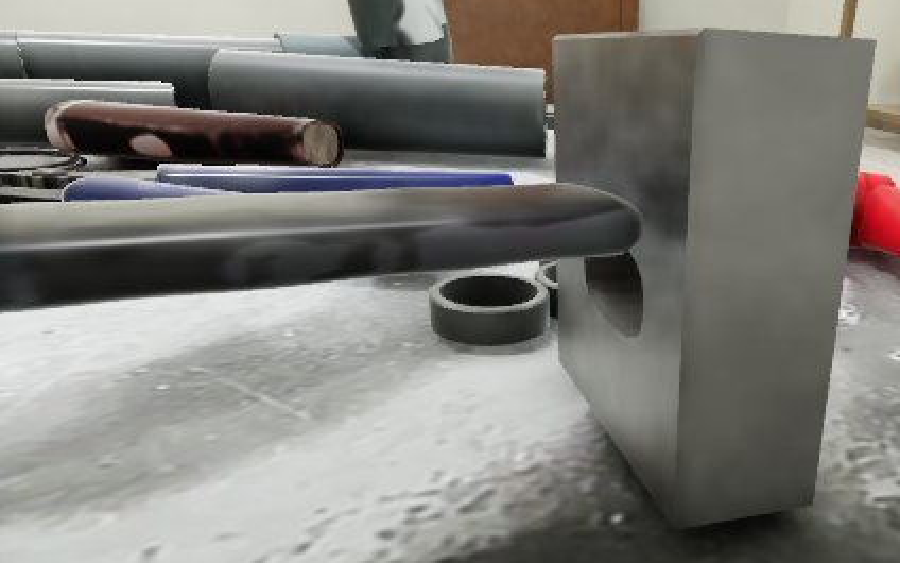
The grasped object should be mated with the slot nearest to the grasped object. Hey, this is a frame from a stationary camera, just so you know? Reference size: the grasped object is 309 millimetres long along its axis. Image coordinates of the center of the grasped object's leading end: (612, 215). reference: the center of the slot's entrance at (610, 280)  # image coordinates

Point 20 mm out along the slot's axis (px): (451, 289)
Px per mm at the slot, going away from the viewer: 2.2
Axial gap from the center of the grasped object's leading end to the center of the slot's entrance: 3.5 mm
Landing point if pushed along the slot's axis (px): (642, 214)

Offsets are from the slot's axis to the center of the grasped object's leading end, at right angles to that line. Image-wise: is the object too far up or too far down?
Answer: Too far up

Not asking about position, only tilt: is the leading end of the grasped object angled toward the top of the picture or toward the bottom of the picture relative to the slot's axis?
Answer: Up

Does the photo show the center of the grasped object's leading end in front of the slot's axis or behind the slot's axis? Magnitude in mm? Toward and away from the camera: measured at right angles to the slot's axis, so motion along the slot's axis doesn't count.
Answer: In front, 14.1 mm

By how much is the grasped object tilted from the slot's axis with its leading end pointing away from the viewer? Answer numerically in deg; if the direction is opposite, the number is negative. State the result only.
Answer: 8.5

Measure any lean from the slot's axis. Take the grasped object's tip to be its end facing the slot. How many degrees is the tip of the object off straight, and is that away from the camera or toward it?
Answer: 8.5°, away from the camera
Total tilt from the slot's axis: 8.9°
